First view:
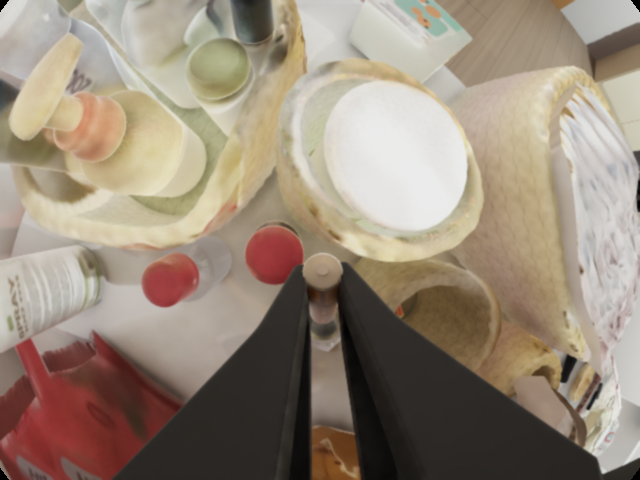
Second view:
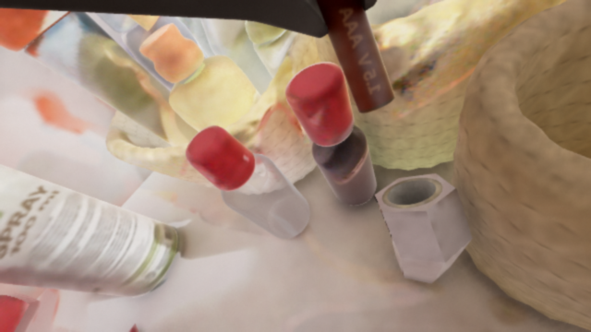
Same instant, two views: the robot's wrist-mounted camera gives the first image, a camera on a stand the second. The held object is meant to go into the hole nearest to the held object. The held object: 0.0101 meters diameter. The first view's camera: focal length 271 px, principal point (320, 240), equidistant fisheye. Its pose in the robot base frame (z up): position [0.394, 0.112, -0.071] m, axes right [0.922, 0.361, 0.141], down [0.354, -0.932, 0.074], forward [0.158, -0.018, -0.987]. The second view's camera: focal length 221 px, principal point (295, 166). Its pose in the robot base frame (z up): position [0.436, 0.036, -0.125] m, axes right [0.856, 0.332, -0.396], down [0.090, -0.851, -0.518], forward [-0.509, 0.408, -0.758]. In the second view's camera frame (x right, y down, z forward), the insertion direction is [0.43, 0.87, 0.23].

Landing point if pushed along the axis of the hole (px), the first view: (323, 329)
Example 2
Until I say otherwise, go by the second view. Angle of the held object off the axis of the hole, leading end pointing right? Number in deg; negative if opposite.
0
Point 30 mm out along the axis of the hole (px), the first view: (323, 305)
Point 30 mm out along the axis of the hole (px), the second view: (378, 107)
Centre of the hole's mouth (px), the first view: (323, 323)
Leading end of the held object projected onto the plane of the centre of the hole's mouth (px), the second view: (411, 197)
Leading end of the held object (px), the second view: (377, 106)
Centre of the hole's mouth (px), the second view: (410, 191)
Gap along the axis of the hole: 31 mm
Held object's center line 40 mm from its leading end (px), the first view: (322, 275)
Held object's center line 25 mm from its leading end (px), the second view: (343, 15)
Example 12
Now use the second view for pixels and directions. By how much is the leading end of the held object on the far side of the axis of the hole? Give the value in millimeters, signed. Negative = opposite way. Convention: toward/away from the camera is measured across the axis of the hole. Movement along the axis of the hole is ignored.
-3
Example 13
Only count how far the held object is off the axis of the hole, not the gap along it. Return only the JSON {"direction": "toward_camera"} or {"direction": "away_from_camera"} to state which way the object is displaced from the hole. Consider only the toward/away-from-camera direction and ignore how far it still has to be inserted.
{"direction": "toward_camera"}
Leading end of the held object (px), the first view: (322, 312)
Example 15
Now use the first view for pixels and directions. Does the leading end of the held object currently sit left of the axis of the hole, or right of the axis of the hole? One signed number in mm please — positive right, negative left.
0
